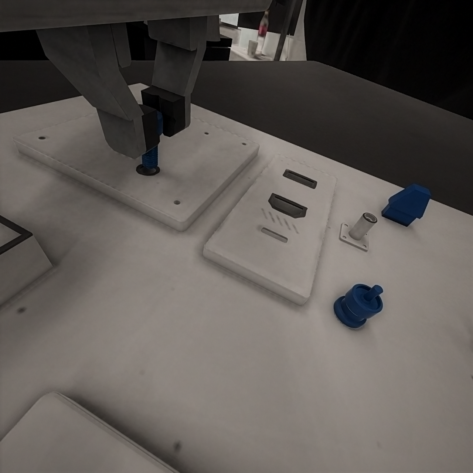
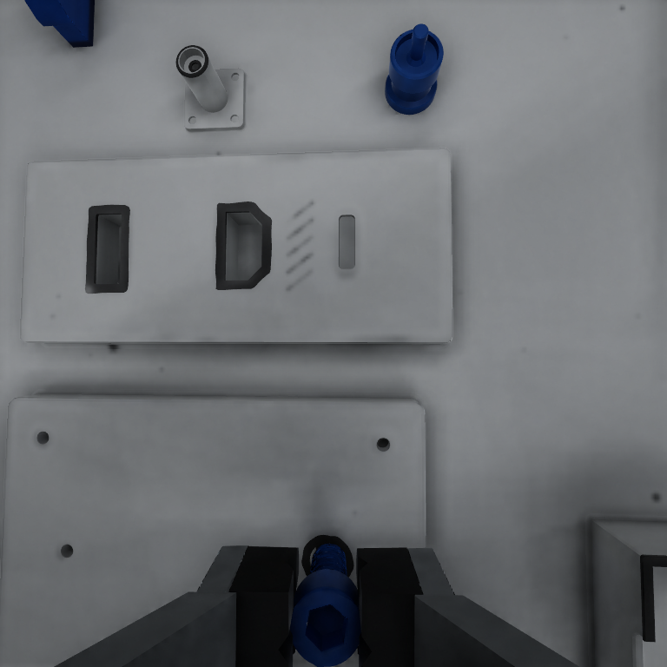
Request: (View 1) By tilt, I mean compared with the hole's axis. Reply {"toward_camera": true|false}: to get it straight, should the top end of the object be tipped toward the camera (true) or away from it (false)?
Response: {"toward_camera": false}
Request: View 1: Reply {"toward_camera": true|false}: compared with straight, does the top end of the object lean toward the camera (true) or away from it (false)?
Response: {"toward_camera": true}
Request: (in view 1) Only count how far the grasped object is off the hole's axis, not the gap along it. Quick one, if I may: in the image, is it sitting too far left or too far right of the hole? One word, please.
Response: right
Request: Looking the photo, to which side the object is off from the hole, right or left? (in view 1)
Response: Right
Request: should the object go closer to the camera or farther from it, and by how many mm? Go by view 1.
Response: farther from the camera, 2.1 mm
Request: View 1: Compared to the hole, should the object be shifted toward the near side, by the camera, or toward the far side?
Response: Toward the far side, 2.1 mm.
